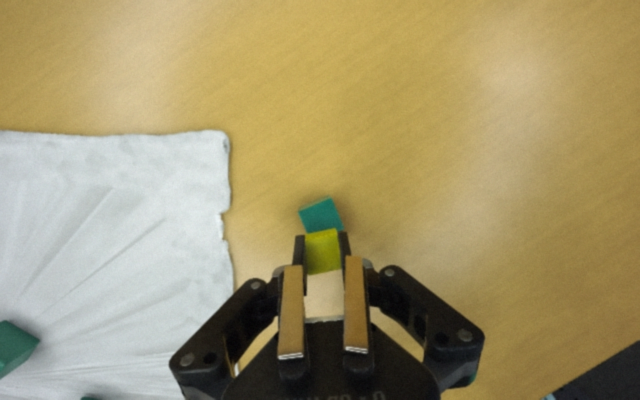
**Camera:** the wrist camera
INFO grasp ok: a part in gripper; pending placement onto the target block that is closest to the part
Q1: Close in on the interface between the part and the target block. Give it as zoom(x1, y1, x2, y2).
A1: zoom(250, 140, 410, 300)
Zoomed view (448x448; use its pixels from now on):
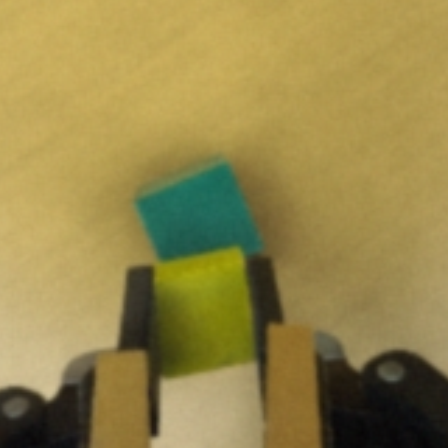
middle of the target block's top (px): (199, 225)
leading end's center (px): (202, 302)
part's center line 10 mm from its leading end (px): (202, 315)
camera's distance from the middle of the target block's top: 23.9 cm
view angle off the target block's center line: 12°
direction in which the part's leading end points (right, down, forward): [-0.01, -0.16, 0.99]

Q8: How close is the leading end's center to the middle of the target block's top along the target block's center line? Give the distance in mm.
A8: Hard to tell from nearly end-on: about 16 to 40 mm. A look from the side would help.
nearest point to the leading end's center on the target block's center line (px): (202, 240)
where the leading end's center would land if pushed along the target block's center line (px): (199, 283)

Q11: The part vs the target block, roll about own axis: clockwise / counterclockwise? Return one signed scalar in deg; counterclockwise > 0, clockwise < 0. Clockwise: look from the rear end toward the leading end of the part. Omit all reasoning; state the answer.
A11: -11

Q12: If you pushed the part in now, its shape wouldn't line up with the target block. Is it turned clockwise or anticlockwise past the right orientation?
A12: It's turned clockwise past it.

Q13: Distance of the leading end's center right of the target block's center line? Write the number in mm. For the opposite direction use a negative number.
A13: -0.1

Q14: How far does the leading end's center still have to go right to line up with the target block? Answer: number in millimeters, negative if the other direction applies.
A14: 0.1

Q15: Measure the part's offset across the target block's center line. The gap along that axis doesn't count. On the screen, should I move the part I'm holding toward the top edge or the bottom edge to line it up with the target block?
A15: top

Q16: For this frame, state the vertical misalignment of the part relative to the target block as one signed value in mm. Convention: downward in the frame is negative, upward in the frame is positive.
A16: -16.7 mm

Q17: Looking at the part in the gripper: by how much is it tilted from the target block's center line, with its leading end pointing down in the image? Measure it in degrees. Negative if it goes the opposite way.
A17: -1

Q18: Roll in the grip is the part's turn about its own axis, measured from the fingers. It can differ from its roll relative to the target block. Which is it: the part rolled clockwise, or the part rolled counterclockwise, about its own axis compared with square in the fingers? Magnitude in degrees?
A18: 6° counterclockwise

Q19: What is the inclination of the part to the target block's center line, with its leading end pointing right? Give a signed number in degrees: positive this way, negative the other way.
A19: 2
